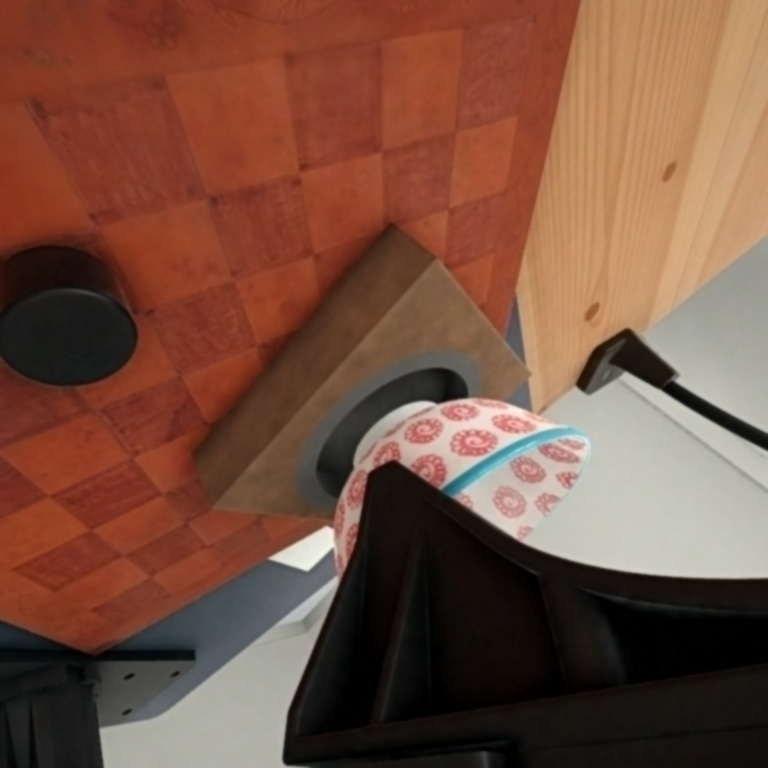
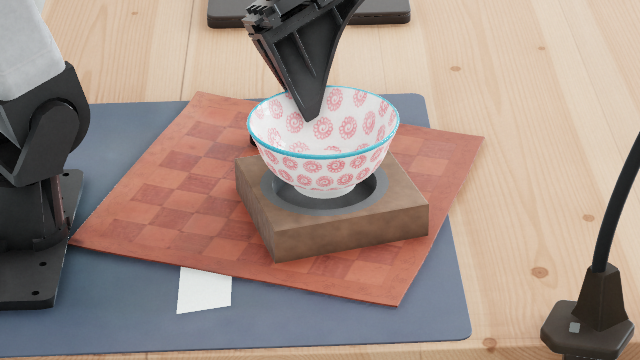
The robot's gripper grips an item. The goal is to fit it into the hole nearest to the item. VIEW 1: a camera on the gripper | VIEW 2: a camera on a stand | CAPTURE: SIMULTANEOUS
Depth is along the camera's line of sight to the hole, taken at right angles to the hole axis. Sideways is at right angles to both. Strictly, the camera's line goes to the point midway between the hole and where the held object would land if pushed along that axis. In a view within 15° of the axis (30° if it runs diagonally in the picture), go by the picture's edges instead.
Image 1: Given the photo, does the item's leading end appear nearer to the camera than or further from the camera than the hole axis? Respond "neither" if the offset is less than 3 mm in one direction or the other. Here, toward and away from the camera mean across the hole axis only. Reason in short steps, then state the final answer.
Image 1: leading end at (398, 439), hole at (397, 438)
Image 2: leading end at (324, 183), hole at (324, 182)
Let g be the gap along the axis, d the offset away from image 1's camera, and s the offset to the right in image 1
s ≈ 0.2 mm
In image 1 it looks 1.0 mm out along the axis: 0.87 g + 0.49 d = 1.0
In image 2 it looks -0.5 mm out along the axis: 0.87 g - 0.5 d + 0.01 s = -0.5
Solving: g = 0.3 mm, d = 1.5 mm
Answer: neither

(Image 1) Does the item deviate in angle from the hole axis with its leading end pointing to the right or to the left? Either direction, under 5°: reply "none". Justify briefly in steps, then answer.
Leading end at (398, 439)
20 mm back along its center line: (422, 470)
If it were straight, that would be at (422, 470)
The difference has a component of 0.4 px to the left
At about 2.21 px/mm, that's 0.4 / 2.21 = 0.2 mm
Its rear end leans asin(0.2 / 20) = 1° that way, so its leading end points to the right
Answer: none

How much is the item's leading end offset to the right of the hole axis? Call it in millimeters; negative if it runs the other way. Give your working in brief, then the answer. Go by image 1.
Leading end at (398, 439), hole at (397, 438)
Gap along the axis ≈ 0.3 mm
Pushed straight in, it lands at (398, 439)
Its miss has a component of 0.5 px to the right
Scale that way ≈ 2.09 px/mm
Offset = 0.5 / 2.09 = 0.2 mm
Answer: 0.2
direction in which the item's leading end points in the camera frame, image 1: [-0.51, -0.63, 0.59]
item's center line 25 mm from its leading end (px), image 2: (323, 156)
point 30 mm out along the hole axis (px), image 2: (323, 150)
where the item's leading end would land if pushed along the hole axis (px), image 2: (324, 183)
